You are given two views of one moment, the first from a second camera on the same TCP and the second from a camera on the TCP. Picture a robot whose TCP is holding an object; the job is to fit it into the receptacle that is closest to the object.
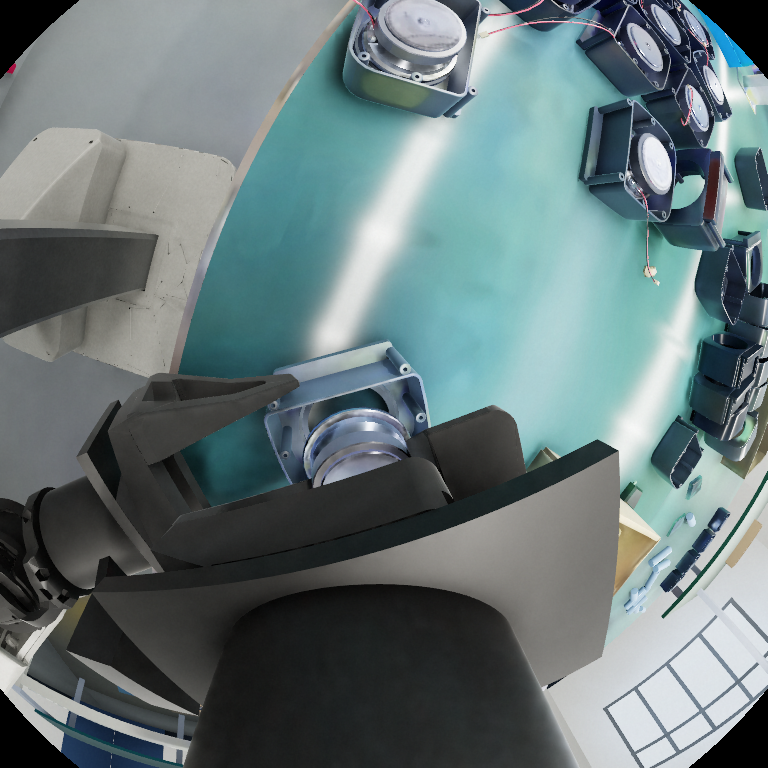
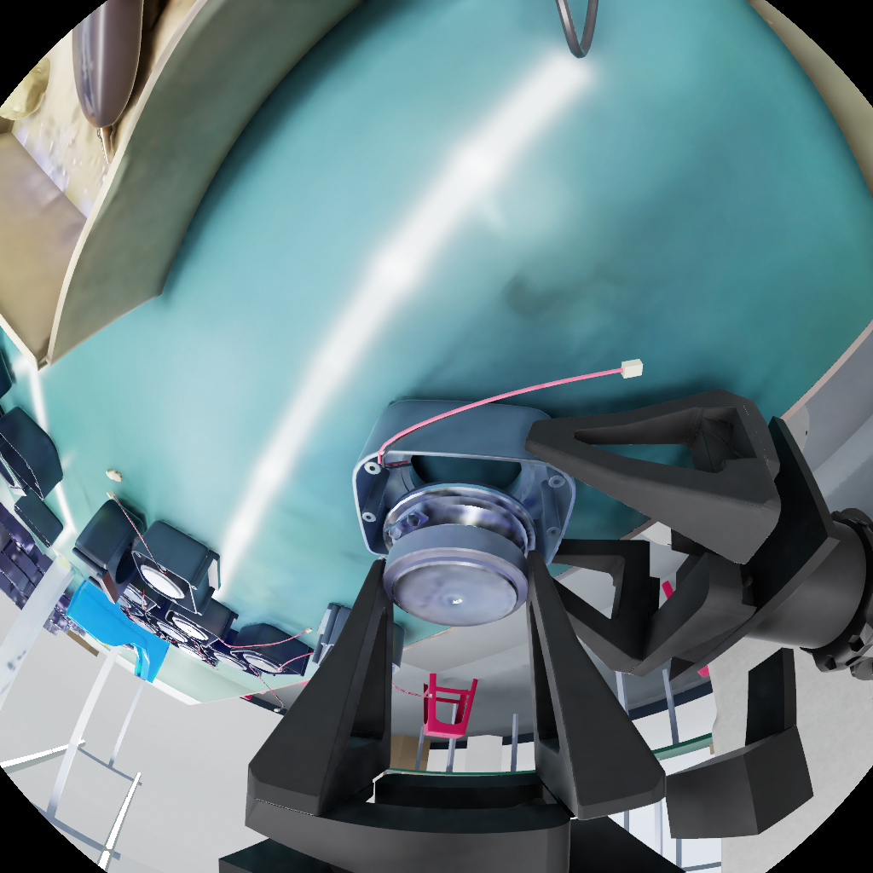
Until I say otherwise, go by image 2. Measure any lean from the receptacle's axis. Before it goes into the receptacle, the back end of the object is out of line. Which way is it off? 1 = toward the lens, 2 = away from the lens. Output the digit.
1
